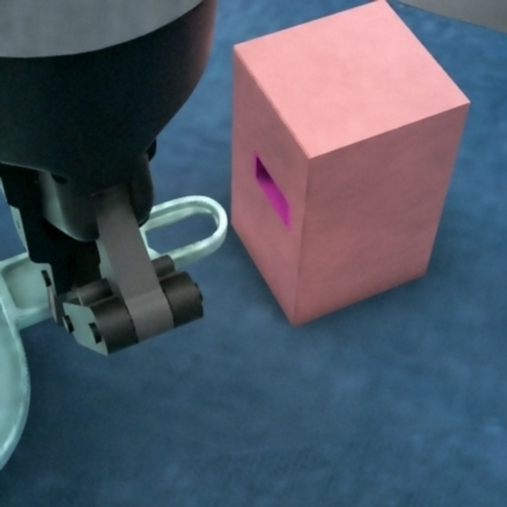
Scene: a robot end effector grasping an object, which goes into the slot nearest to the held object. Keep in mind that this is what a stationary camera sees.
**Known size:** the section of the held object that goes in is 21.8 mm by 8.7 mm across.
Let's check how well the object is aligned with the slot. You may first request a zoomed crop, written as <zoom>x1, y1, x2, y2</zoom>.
<zoom>120, 80, 340, 300</zoom>
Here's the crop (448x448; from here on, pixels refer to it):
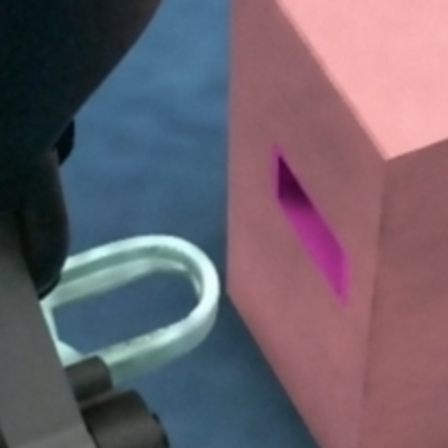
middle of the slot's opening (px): [309, 225]
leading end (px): [213, 275]
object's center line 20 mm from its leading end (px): [105, 317]
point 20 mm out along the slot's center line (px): [205, 262]
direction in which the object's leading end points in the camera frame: [0.89, -0.36, 0.27]
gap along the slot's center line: 21.0 mm
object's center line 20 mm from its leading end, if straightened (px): [104, 314]
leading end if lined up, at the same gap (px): [200, 264]
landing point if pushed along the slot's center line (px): [324, 235]
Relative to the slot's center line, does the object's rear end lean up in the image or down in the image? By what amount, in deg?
down, 1°
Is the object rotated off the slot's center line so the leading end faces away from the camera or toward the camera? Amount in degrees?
toward, 1°
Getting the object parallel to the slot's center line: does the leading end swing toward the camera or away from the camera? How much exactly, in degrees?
away, 1°
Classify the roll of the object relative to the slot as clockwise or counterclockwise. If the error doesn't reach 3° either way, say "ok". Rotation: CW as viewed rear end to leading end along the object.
clockwise
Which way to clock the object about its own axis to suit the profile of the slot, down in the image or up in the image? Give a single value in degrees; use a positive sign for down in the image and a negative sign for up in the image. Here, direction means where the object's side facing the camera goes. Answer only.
-12
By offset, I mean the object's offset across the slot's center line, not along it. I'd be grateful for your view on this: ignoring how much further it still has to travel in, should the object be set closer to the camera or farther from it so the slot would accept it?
farther
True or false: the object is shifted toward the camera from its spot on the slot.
True
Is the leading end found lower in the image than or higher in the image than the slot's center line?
lower
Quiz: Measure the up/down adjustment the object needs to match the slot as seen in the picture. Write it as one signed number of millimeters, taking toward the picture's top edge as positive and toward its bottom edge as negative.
+2.6 mm
